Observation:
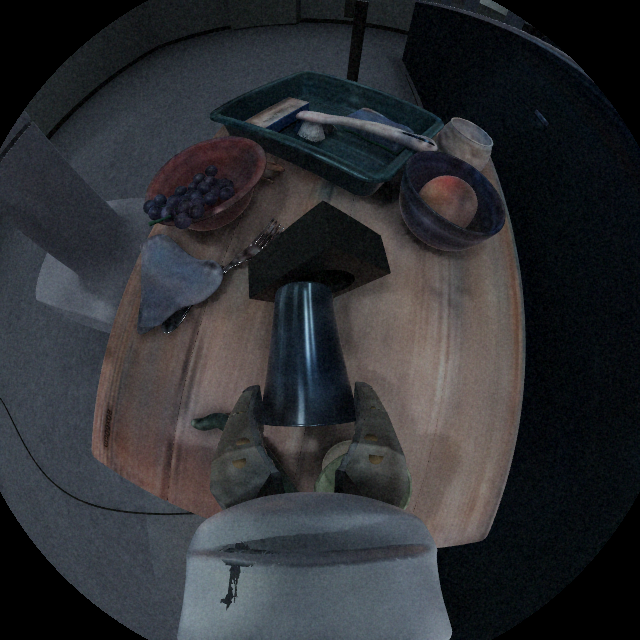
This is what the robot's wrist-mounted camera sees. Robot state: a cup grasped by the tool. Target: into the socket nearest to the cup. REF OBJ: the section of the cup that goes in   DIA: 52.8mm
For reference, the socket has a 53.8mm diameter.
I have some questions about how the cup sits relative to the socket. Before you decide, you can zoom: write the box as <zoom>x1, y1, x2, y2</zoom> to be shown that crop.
<zoom>200, 250, 410, 460</zoom>
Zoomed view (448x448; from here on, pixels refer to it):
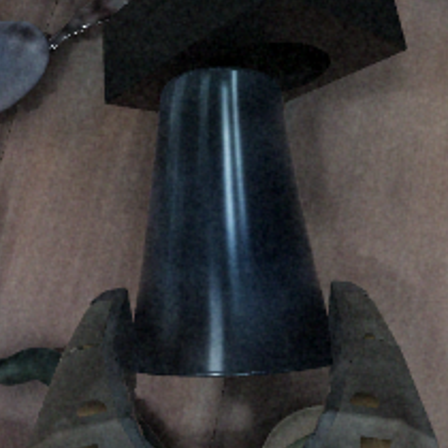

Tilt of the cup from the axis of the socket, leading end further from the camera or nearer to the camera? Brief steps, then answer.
If it were straight, the cup would be seen about 69° from end-on
It's seen about 65° from end-on
Its rear end leans 69 - 65 = 4° nearer to the camera, so its leading end points further from the camera
Answer: Further

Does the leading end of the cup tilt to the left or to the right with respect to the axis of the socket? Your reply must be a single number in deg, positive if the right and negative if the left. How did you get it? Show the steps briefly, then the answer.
Leading end at (221, 91)
50 mm back along its center line: (224, 213)
If it were straight, that would be at (236, 214)
The difference has a component of 11.0 px to the left
At about 2.66 px/mm, that's 11.0 / 2.66 = 4.1 mm
Its rear end leans asin(4.1 / 50) = 5° that way, so its leading end points to the right
Answer: 5

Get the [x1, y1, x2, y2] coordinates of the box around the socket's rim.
[201, 42, 329, 96]

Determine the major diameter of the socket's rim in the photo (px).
130

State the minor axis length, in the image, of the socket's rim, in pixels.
51

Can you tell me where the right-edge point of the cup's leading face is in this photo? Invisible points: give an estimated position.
(279, 87)

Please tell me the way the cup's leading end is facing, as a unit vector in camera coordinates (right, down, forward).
[-0.05, -0.95, 0.32]

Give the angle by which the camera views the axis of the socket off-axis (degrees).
67

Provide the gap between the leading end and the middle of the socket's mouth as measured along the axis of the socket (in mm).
6.8

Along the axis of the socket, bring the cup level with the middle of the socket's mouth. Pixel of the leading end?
(219, 75)
